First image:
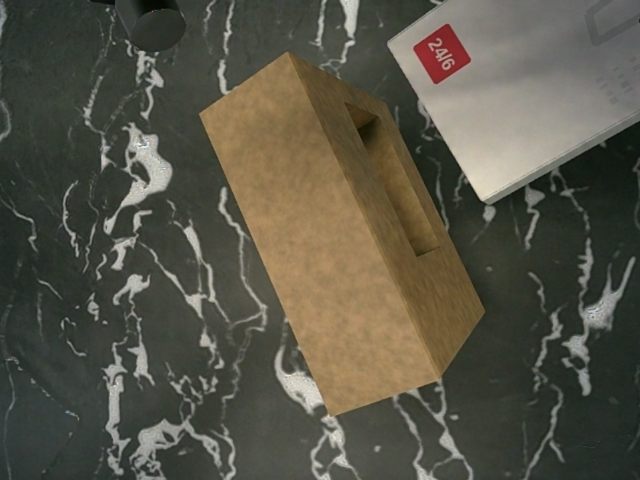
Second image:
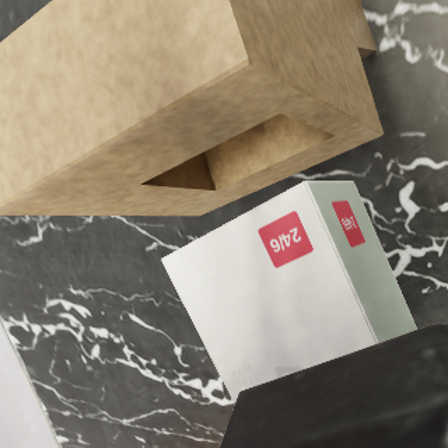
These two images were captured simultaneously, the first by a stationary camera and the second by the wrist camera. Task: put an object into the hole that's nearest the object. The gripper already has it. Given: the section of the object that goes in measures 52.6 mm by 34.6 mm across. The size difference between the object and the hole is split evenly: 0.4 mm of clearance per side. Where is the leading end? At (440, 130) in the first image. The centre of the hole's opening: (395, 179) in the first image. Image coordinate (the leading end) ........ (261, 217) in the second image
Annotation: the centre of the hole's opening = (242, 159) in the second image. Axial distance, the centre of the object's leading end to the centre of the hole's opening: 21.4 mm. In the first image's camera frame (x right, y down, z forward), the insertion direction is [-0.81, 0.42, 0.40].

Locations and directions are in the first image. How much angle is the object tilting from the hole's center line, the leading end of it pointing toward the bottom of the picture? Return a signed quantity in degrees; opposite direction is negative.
4

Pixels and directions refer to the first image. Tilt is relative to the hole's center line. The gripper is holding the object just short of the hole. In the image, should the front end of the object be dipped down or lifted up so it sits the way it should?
up

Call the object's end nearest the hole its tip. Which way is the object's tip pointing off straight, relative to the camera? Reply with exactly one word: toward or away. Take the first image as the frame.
toward

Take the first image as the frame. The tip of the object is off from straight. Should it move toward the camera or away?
away

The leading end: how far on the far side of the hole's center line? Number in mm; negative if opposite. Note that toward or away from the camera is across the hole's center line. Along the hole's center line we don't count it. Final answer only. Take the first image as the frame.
-8.2

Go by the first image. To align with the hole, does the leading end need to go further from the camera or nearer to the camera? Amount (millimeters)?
8.2 mm further
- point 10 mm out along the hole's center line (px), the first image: (422, 165)
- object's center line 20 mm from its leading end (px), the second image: (289, 277)
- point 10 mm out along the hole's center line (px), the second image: (252, 189)
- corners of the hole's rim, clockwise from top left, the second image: (139, 184), (280, 112), (336, 135), (216, 190)
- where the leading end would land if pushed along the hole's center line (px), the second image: (237, 148)
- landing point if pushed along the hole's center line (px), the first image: (380, 163)

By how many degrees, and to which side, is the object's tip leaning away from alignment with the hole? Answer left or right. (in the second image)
7 degrees, left
